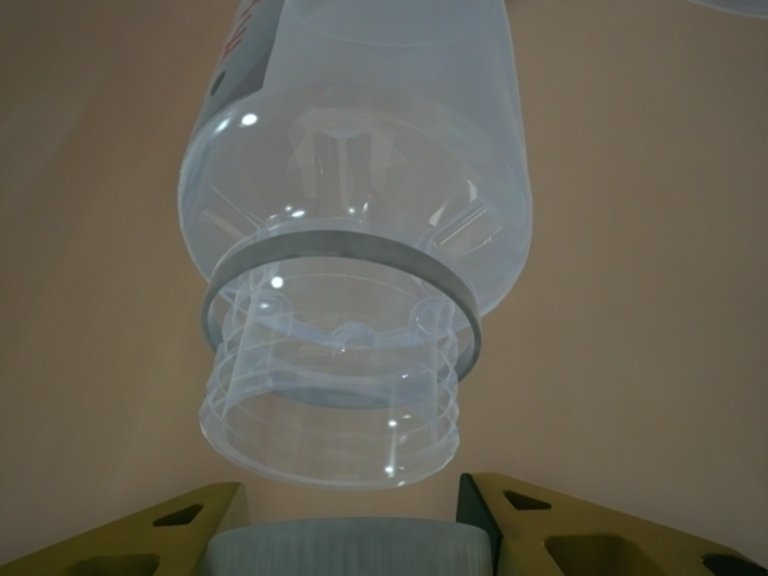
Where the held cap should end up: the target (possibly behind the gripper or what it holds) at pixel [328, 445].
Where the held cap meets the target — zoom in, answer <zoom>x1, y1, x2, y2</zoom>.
<zoom>60, 146, 490, 576</zoom>
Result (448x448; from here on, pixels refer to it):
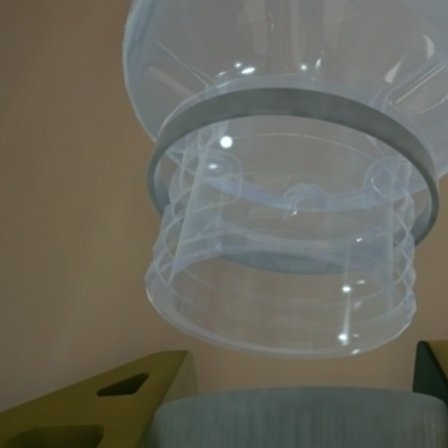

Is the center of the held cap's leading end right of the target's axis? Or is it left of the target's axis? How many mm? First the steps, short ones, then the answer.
Leading end at x=302, y=412, target at x=279, y=312
Gap along the axis ≈ 5.4 mm
Pushed straight on, it lands at x=306, y=368
Its miss has a component of 32.8 px right
Scale that way ≈ 8.58 px/mm
Offset = 32.8 / 8.58 = 3.8 mm
Final answer: right, 3.8 mm

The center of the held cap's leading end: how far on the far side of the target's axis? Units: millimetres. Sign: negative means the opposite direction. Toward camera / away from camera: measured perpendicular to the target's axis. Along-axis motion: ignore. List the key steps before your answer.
Leading end at x=302, y=412, target at x=279, y=312
Gap along the axis ≈ 5.4 mm
Pushed straight on, it lands at x=306, y=368
Its miss has a component of 52.8 px farther from the camera
Scale that way ≈ 3.2 px/mm
Offset = 52.8 / 3.2 = 16.5 mm
Final answer: +16.5

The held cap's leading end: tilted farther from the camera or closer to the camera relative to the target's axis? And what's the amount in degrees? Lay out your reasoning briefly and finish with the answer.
If it were straight, the held cap would be seen about 75° from end-on
It's seen about 82° from end-on
Its back end leans 82 - 75 = 7° farther from the camera, so its leading end points closer to the camera
Final answer: closer, 7°
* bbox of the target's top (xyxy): [141, 243, 415, 360]
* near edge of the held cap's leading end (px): x=311, y=386
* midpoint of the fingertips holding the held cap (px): x=302, y=369
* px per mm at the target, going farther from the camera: 3.9
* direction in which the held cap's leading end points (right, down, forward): [-0.03, -0.86, 0.52]
